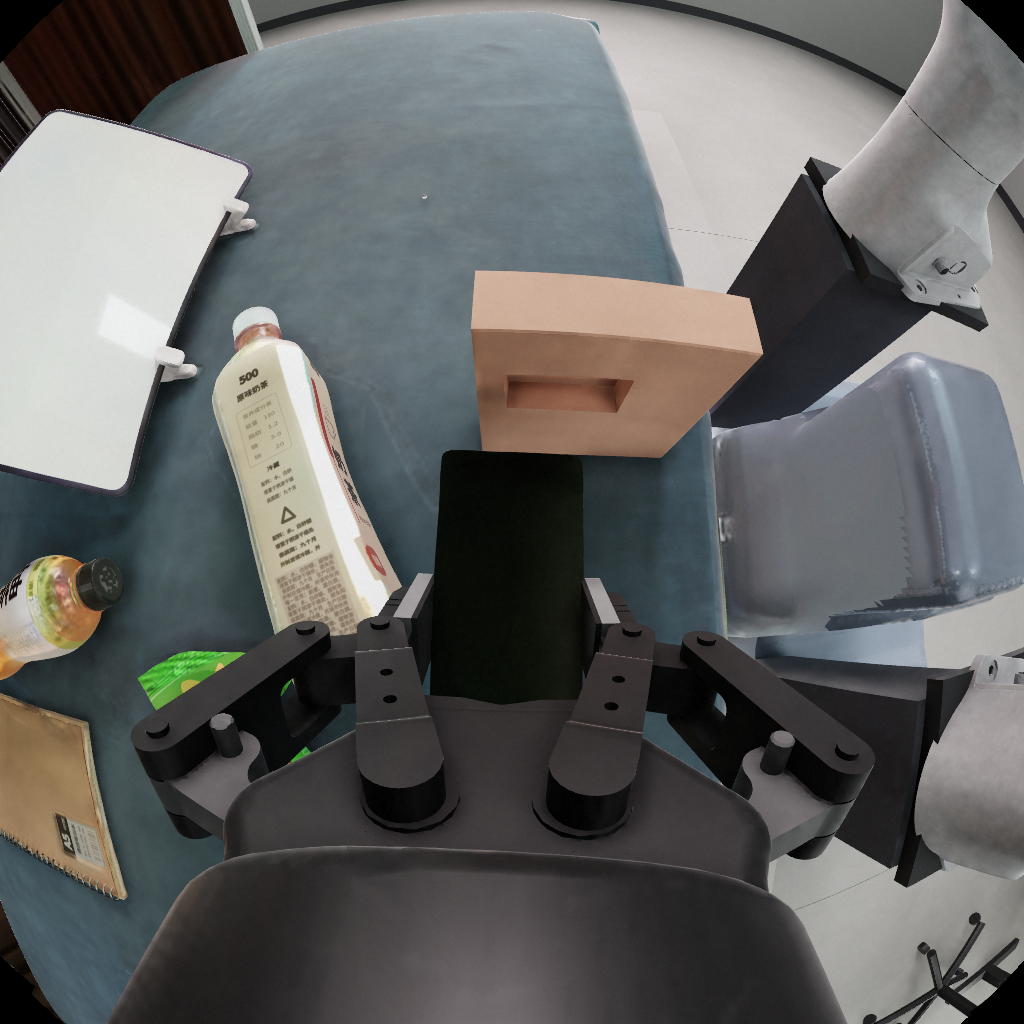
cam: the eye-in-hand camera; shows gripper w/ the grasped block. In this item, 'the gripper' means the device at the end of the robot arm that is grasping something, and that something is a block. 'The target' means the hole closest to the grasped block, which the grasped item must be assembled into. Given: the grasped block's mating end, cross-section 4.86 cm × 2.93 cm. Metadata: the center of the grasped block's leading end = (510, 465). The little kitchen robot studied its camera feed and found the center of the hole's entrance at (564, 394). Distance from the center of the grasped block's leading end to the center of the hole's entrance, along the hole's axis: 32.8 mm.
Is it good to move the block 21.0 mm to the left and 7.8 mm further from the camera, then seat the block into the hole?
No. That move goes the wrong way. Tilt the block's tail end 2 degrees further from the camera, pivoting on its leading end. Twist it 3 degrees anticlockwise, as seen from its tail end. Shift the block 21.0 mm to the right and 7.8 mm further from the camera. Then slide it straight in.
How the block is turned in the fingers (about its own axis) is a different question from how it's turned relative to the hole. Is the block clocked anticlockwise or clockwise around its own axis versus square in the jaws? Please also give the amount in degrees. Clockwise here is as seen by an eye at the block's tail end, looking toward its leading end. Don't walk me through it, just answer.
5 degrees clockwise
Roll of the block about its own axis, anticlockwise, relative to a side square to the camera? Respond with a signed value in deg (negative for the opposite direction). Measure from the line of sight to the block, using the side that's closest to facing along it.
-4
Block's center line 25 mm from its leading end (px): (508, 531)
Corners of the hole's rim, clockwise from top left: (503, 373), (635, 380), (616, 412), (502, 408)
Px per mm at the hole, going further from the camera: 1.1
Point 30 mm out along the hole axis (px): (566, 464)
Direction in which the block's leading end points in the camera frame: [0.03, -0.97, 0.25]
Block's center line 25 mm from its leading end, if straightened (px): (509, 532)
